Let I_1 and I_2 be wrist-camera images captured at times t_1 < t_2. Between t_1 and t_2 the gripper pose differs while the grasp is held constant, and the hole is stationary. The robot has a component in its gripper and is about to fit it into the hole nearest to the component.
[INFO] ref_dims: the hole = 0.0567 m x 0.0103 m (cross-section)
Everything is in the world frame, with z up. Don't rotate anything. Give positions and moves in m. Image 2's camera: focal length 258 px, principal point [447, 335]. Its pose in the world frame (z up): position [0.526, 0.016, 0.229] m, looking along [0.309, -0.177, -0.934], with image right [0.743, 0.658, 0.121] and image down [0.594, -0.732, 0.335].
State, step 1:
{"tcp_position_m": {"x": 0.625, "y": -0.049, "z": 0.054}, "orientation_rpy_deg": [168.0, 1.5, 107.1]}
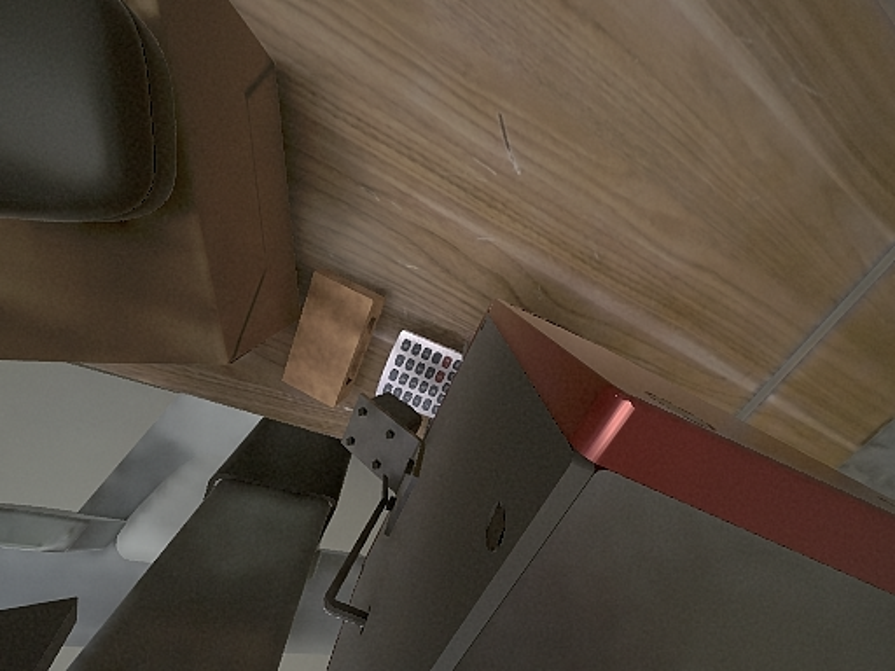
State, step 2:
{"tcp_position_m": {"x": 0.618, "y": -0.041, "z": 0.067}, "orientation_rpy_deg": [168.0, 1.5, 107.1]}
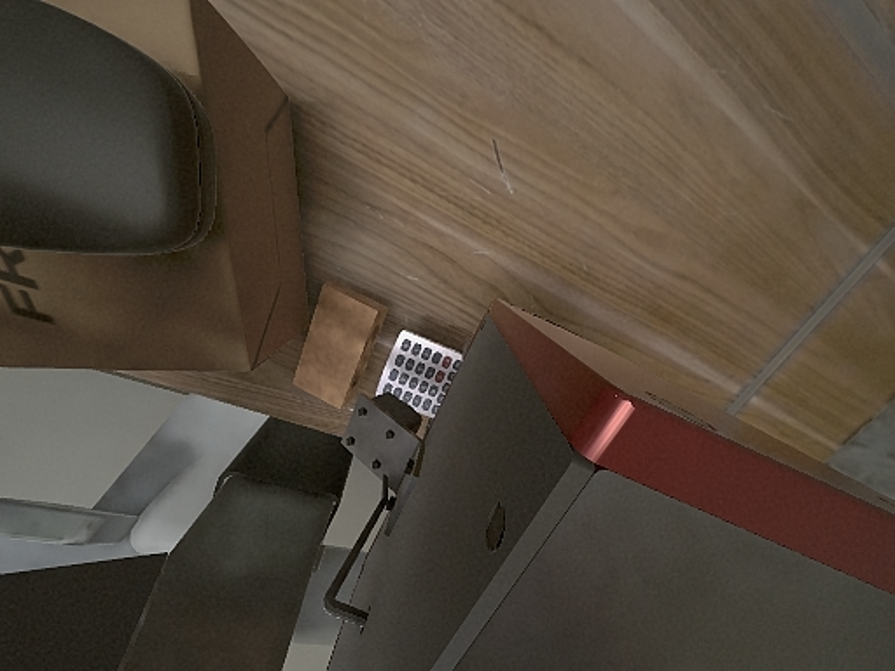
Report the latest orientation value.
[168.0, 1.5, 107.1]
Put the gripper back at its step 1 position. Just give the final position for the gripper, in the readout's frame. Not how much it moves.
{"x": 0.625, "y": -0.049, "z": 0.054}
